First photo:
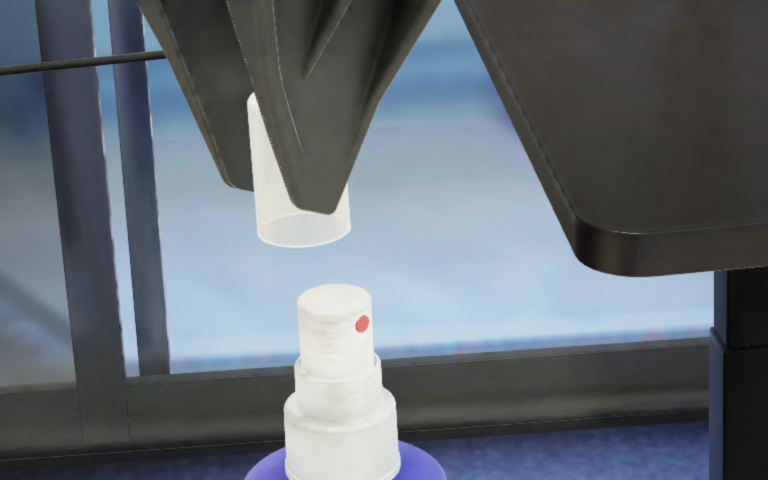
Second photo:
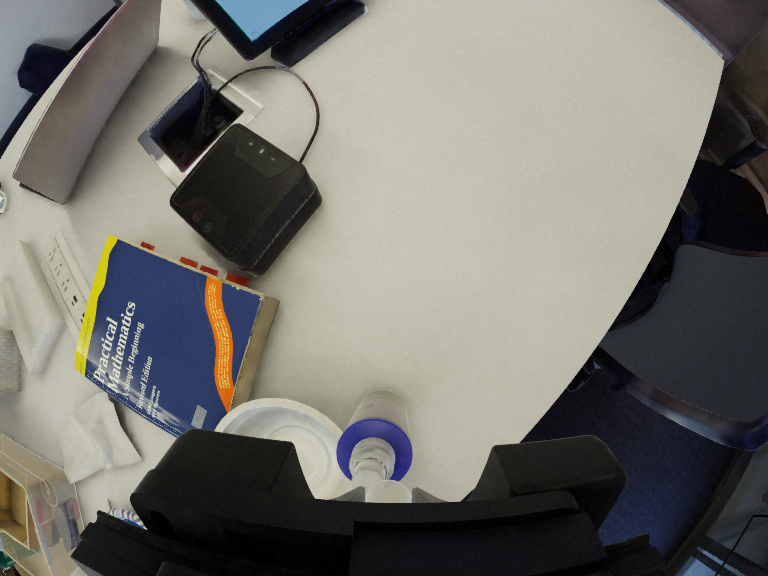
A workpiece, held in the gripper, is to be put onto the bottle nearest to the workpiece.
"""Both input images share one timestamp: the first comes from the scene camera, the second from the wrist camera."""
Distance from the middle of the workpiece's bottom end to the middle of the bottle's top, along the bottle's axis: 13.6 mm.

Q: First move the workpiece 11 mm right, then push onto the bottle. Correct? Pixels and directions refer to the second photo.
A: No. That move goes the wrong way. Shift the workpiece 11 mm left. Then push it straight on.
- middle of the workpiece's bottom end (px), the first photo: [304, 229]
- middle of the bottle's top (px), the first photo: [334, 297]
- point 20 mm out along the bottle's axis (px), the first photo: [329, 218]
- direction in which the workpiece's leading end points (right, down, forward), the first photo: [0.06, 0.92, 0.38]
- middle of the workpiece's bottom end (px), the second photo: [388, 499]
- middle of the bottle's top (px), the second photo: [367, 484]
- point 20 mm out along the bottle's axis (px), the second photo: [364, 500]
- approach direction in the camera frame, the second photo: [0.03, 0.15, 0.99]
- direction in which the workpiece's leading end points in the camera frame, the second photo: [0.02, 0.16, 0.99]
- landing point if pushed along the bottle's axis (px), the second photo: [389, 488]
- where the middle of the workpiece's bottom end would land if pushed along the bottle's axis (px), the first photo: [307, 282]
